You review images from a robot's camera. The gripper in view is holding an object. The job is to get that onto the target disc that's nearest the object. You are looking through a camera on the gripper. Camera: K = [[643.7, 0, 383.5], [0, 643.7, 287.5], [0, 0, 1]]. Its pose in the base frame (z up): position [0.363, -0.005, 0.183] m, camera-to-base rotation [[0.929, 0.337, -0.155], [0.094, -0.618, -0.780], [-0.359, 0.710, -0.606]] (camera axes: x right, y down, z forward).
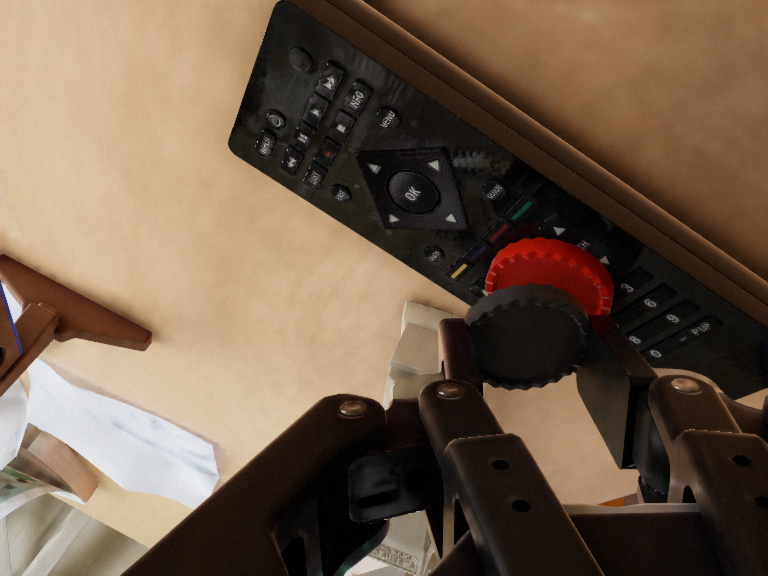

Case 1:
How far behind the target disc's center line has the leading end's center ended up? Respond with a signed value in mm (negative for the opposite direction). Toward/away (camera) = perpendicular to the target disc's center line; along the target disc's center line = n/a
1.4
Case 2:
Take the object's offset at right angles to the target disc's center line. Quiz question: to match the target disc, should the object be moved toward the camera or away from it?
Toward it
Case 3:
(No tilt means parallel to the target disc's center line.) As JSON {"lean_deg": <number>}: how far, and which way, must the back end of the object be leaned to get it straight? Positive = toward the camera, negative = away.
{"lean_deg": -9}
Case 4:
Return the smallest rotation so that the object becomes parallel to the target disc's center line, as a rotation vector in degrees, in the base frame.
[11, -19, 0]
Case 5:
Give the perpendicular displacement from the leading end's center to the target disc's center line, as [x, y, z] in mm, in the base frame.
[3.2, 1.7, 0.0]
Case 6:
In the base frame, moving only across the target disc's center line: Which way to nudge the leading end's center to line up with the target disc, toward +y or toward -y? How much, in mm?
+y, 1.7 mm
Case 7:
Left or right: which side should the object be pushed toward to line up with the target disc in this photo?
right
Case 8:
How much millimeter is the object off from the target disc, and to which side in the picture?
3.4 mm to the left
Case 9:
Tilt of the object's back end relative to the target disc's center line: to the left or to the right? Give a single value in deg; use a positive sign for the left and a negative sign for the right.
-20
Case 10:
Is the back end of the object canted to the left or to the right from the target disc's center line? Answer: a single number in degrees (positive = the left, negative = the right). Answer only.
-20
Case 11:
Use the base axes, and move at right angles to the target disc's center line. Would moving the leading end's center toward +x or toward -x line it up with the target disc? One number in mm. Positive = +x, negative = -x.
3.2
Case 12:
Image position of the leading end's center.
[522, 330]
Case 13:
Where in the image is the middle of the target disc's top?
[545, 298]
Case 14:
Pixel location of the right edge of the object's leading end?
[585, 333]
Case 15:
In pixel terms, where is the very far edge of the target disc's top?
[533, 335]
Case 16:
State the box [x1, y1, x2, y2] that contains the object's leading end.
[458, 281, 587, 373]
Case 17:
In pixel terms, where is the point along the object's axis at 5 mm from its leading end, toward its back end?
[525, 344]
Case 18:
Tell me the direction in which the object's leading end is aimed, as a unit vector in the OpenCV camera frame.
[0.01, -0.65, 0.76]
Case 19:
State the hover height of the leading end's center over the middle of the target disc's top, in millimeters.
11.5 mm
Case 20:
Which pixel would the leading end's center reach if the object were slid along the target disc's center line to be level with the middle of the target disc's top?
[531, 298]
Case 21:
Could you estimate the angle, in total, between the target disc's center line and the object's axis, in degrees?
22°
